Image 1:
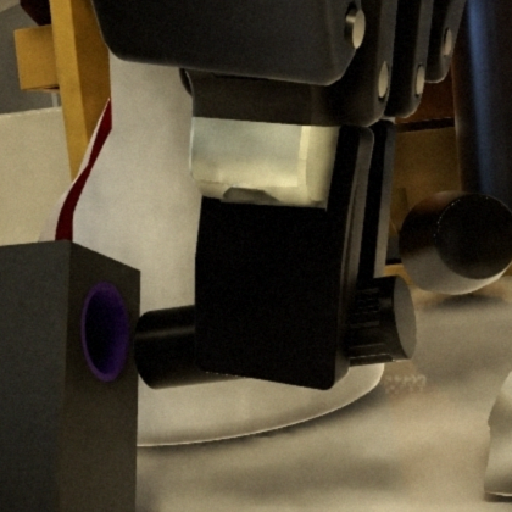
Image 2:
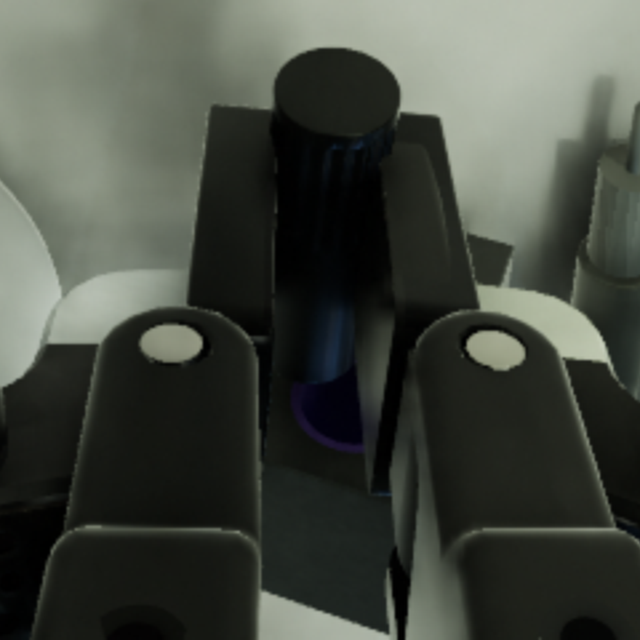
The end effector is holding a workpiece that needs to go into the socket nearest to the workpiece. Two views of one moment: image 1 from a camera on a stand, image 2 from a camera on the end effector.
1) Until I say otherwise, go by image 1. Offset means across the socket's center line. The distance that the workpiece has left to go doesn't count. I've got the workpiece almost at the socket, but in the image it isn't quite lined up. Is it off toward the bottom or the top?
bottom
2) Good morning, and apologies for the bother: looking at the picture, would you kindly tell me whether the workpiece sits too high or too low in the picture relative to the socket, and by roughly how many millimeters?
Too low, by 3.5 mm
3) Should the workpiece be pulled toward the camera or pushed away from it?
pulled
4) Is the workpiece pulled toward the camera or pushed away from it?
pushed
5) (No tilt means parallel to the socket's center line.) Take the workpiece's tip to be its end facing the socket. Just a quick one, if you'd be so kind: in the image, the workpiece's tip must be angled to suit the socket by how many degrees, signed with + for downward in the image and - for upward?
-3°
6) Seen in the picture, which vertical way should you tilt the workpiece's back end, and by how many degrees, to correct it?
Down, 3°
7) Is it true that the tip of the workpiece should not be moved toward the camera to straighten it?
No
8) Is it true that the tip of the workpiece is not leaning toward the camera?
Yes
